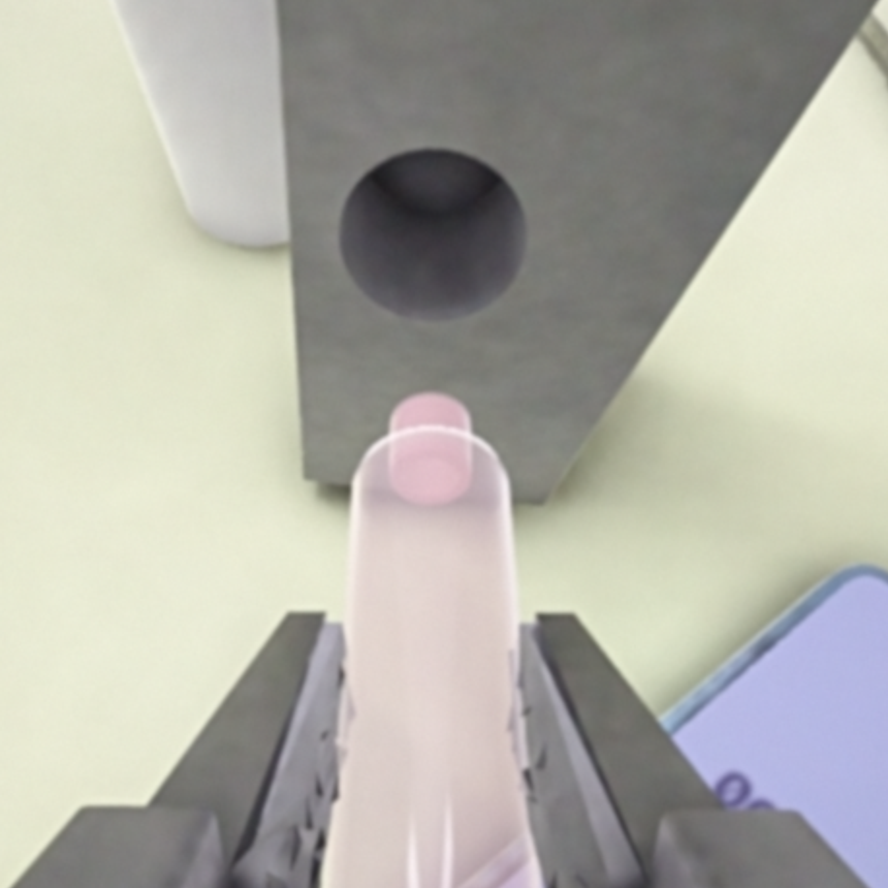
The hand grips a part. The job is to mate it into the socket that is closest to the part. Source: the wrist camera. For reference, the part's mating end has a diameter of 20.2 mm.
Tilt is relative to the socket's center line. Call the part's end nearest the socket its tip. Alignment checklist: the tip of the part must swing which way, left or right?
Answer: right
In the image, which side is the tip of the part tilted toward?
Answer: Left
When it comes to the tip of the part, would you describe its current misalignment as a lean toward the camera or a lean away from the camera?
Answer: Away
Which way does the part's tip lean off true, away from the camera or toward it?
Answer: Away
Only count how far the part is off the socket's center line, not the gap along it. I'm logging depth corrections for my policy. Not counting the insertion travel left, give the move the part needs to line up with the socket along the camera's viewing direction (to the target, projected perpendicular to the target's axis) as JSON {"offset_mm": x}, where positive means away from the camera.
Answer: {"offset_mm": -11.8}
